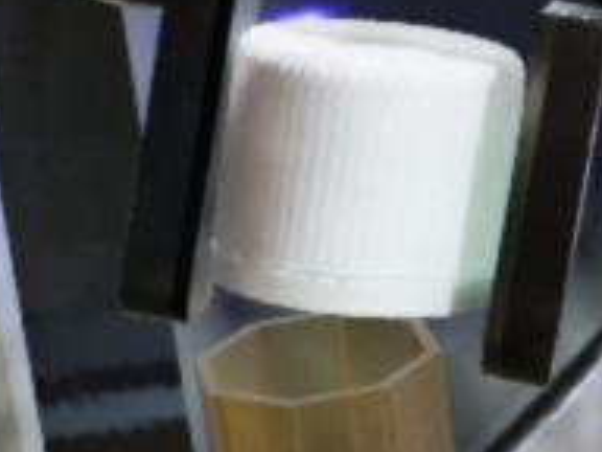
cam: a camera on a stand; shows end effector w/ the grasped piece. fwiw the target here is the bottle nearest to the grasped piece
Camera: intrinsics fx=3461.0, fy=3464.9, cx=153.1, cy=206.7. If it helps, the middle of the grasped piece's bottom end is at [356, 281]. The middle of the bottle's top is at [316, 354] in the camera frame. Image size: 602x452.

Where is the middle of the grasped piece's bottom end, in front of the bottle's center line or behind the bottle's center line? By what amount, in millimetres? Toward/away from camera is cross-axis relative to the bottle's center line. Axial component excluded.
Behind, 2 mm

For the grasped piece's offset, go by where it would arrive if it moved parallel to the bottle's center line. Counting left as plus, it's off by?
-5 mm

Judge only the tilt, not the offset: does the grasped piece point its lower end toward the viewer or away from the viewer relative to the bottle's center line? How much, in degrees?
Toward, 7°

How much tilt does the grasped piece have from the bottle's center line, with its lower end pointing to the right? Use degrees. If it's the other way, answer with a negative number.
-12

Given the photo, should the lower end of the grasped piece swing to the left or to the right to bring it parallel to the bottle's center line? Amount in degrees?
Right, 12°
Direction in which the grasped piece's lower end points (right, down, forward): [-0.07, 0.98, 0.21]
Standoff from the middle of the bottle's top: 6 mm
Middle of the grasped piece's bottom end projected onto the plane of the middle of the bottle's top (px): [364, 339]
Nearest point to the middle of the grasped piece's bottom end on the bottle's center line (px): [307, 296]
